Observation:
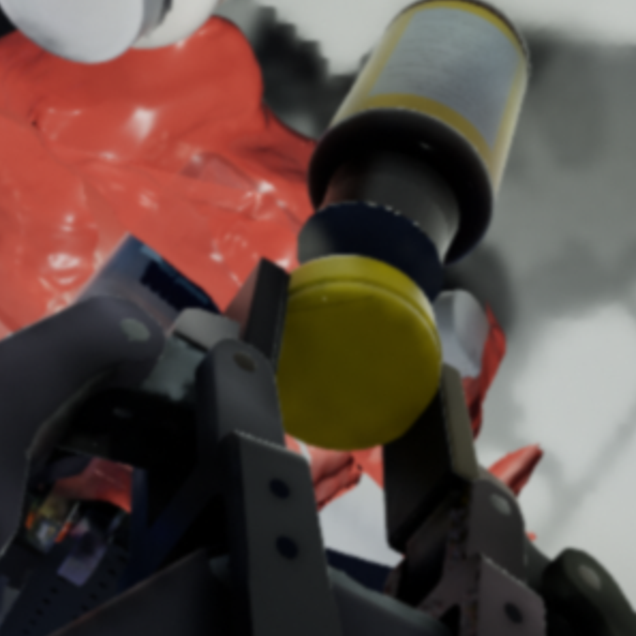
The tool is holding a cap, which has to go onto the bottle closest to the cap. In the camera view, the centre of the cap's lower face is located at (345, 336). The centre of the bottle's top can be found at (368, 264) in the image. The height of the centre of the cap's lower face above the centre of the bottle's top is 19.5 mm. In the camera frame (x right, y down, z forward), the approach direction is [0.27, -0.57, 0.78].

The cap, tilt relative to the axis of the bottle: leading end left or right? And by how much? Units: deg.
Left, 10.6°

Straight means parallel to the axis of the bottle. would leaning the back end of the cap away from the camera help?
yes

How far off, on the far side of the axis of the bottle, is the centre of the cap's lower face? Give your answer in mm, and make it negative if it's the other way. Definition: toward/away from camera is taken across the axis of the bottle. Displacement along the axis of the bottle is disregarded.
3.9
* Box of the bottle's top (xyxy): [296, 202, 442, 320]
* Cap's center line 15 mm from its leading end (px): (344, 375)
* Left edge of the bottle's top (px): (297, 234)
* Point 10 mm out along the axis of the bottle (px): (356, 292)
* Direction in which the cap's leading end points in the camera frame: [0.00, -0.37, 0.93]
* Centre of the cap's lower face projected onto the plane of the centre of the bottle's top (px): (369, 278)
